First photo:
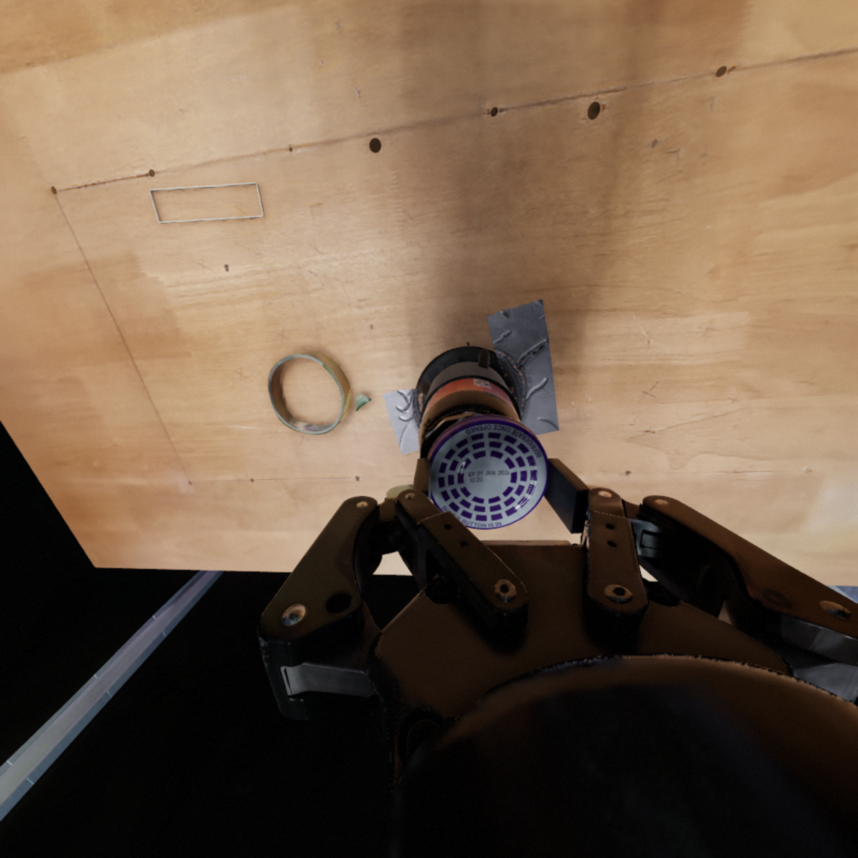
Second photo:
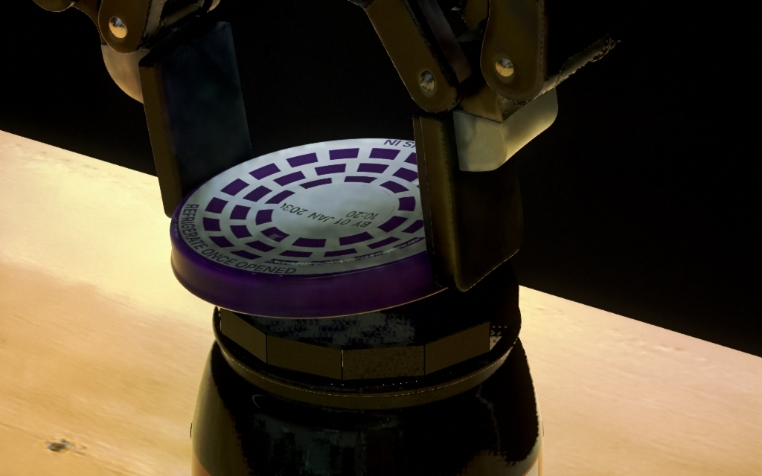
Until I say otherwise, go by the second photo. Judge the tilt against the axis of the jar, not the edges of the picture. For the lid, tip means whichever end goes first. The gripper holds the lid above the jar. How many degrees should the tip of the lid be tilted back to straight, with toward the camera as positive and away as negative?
-2°

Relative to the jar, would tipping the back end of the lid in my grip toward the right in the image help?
Yes

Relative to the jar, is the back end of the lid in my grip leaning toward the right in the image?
No

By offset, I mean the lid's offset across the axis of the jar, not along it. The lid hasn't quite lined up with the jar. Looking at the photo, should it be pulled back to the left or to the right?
It should be pulled back to the right.

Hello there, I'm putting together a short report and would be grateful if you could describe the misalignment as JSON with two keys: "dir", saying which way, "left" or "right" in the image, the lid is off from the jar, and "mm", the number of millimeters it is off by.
{"dir": "left", "mm": 5.3}

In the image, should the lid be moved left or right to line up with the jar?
Right

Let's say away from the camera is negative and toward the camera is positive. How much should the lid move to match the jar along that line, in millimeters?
+6.1 mm
